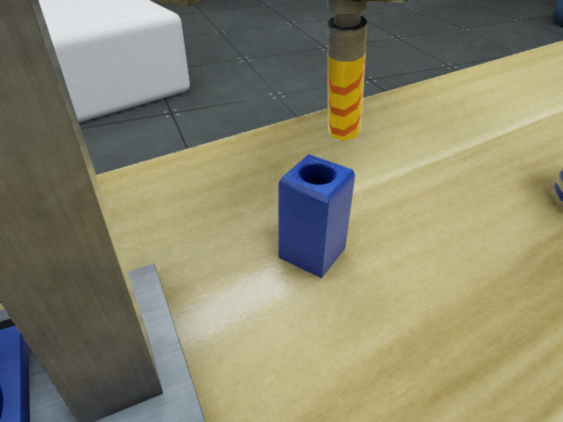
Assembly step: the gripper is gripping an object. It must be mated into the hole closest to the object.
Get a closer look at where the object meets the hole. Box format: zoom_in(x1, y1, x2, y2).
zoom_in(220, 30, 480, 290)
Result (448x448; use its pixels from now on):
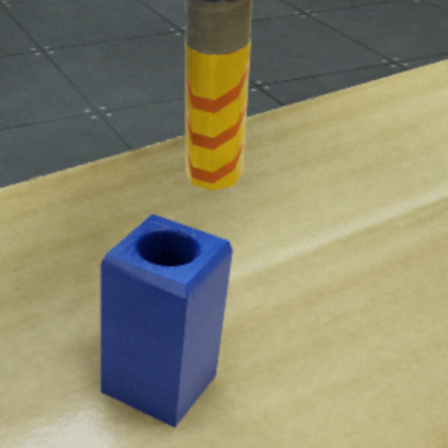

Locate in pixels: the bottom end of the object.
(214, 174)

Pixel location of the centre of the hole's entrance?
(168, 246)

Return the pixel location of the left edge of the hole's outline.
(137, 244)

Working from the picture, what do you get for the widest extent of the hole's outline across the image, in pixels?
62 px

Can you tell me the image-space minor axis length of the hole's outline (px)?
35 px

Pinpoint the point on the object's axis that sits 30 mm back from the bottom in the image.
(217, 45)

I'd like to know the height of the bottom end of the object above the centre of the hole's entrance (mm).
22.7 mm

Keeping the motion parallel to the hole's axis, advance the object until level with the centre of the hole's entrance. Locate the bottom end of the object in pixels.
(204, 258)

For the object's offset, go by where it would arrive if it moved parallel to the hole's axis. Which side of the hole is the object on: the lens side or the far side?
the lens side

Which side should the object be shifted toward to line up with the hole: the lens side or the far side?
the far side

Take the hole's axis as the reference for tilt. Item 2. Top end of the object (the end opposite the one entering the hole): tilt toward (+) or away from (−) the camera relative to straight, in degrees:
8°

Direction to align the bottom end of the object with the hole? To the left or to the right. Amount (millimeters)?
left, 9.0 mm

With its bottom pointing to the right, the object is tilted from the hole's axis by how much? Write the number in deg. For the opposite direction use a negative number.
4

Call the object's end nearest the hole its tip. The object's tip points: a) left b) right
b

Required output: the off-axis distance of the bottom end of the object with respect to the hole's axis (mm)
9.8 mm
